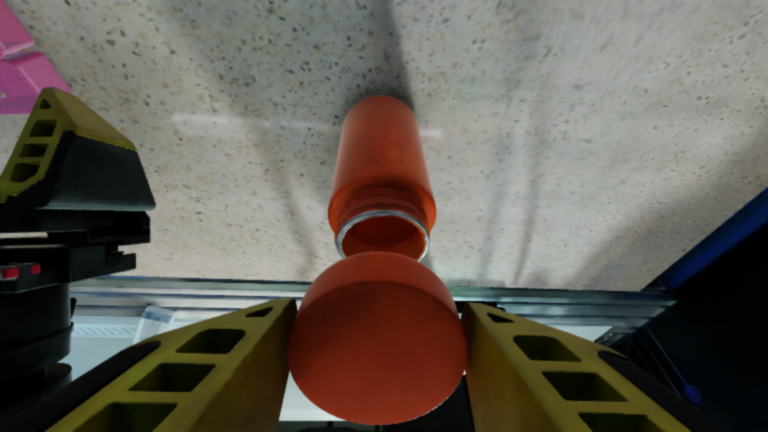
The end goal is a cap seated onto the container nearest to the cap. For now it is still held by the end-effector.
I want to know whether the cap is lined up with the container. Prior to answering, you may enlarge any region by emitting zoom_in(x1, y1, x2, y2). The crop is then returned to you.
zoom_in(210, 112, 530, 432)
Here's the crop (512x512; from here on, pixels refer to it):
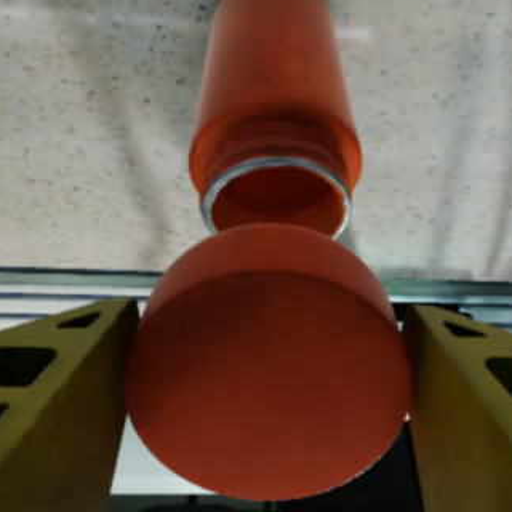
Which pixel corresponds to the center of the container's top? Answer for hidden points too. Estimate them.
[276, 215]
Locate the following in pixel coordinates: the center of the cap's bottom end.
[269, 330]
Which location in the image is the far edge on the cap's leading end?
[270, 422]
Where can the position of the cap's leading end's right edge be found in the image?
[387, 329]
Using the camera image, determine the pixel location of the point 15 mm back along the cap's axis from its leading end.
[268, 384]
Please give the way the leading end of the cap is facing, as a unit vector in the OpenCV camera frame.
[-0.01, -0.32, 0.95]
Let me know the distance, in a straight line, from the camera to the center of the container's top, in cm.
13.0 cm
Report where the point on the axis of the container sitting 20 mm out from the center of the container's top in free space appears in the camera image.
[278, 277]
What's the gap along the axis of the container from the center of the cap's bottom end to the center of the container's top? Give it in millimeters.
36 mm
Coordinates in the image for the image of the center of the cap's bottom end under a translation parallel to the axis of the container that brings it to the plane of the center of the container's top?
[268, 201]
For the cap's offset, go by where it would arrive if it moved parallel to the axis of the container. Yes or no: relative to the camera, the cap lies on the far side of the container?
No
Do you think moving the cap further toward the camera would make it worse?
Yes
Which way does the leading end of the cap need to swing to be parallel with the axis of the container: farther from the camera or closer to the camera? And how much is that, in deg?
closer, 25 degrees
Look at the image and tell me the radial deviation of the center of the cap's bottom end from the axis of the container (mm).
6 mm
